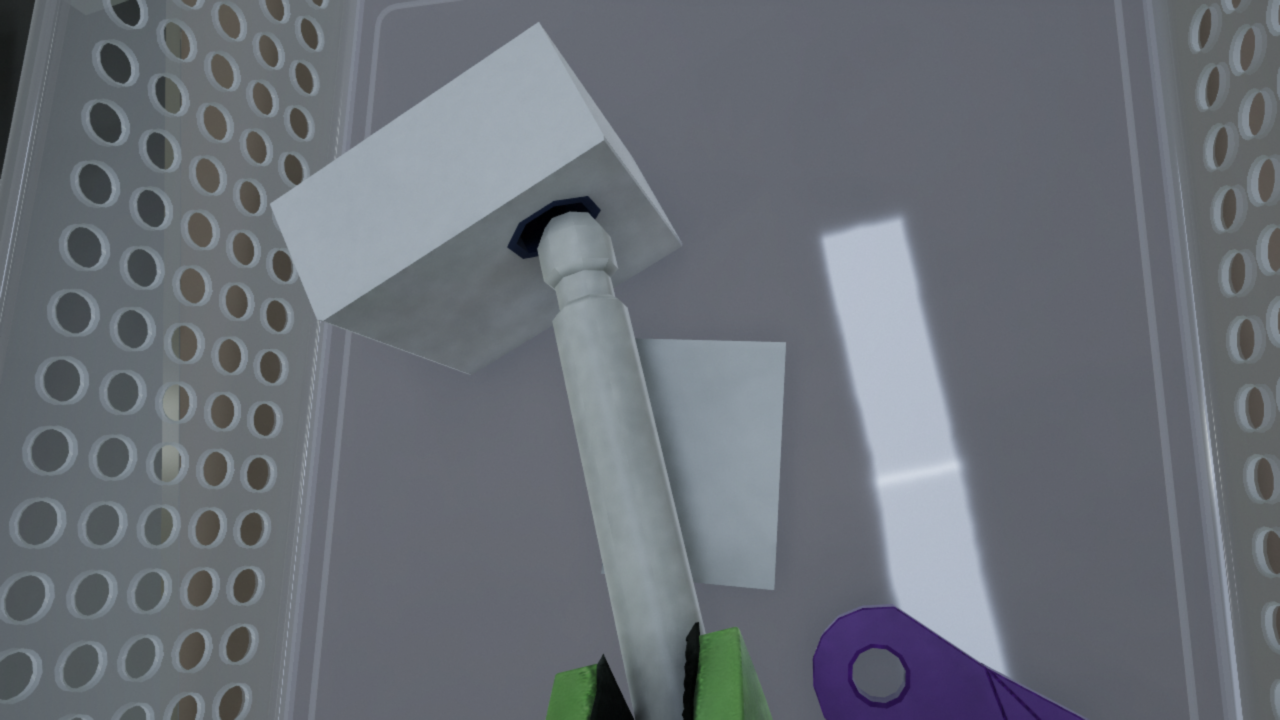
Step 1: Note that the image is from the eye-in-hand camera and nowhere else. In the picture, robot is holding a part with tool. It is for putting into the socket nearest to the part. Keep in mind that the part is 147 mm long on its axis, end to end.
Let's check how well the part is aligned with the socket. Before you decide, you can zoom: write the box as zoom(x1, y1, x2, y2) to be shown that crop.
zoom(440, 60, 810, 430)
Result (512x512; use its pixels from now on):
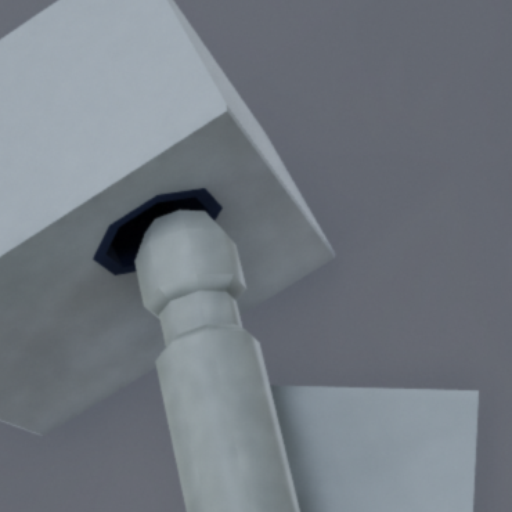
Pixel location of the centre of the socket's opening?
x=158, y=233
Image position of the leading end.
x=179, y=225
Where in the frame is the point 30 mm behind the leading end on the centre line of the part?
x=228, y=445
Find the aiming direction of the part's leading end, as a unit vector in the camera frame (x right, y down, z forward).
[-0.22, -0.92, 0.31]
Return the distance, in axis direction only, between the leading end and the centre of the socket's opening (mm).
1.8 mm
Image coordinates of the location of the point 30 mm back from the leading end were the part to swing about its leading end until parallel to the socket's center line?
x=286, y=425
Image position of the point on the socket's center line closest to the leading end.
x=164, y=244
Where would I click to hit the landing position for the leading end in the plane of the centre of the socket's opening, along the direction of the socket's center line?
x=173, y=214
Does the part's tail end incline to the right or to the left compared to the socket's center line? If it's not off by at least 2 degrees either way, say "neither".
Left
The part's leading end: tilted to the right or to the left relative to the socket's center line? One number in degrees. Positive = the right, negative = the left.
14
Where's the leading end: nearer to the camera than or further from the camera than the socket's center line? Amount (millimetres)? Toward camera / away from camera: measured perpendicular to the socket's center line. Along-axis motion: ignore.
Nearer, 2.7 mm
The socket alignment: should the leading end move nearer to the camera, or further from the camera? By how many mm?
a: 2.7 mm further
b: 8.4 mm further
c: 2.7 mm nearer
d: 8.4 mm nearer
a
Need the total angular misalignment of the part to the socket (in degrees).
14 degrees
